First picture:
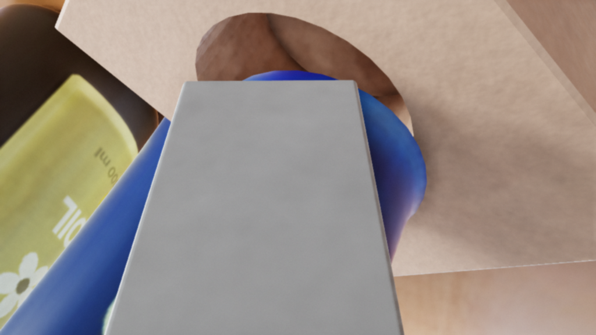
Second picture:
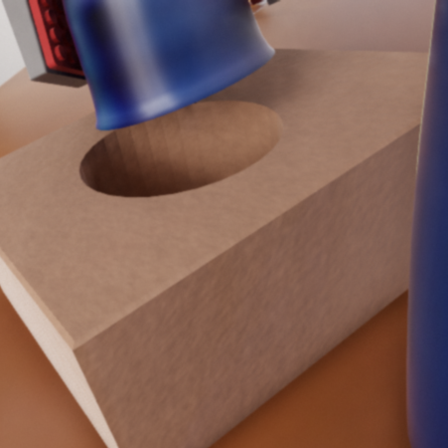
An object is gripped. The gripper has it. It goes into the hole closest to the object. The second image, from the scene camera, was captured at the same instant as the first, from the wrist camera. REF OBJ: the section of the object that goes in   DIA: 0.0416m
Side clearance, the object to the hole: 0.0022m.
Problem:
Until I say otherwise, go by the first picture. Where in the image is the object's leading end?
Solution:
[312, 166]
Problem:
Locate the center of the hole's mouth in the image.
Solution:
[298, 113]
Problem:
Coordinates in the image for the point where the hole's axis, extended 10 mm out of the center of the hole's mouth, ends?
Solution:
[276, 150]
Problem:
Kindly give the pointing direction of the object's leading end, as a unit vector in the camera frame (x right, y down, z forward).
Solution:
[0.32, -0.67, 0.67]
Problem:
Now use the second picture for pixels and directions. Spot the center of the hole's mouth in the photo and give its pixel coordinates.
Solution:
[174, 142]
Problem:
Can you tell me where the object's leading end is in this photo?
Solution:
[178, 88]
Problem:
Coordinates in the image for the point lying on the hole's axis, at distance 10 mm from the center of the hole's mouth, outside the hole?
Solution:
[165, 101]
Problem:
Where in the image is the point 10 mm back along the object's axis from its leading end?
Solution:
[163, 45]
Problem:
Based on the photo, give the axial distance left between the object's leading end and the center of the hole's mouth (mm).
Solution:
9.8
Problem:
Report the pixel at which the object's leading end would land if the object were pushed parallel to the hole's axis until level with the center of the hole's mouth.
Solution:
[186, 128]
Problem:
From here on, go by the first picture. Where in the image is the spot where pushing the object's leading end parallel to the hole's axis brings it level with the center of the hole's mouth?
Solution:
[331, 129]
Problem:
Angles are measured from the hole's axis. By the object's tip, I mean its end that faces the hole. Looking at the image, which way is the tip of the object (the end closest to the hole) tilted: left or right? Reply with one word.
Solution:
left
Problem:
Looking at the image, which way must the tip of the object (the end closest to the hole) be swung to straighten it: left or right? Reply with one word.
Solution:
right
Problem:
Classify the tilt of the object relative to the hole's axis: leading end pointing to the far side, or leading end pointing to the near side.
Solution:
far side
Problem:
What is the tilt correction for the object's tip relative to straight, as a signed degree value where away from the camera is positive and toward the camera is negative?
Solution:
-11°
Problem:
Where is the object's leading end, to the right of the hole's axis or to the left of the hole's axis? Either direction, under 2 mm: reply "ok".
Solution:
right
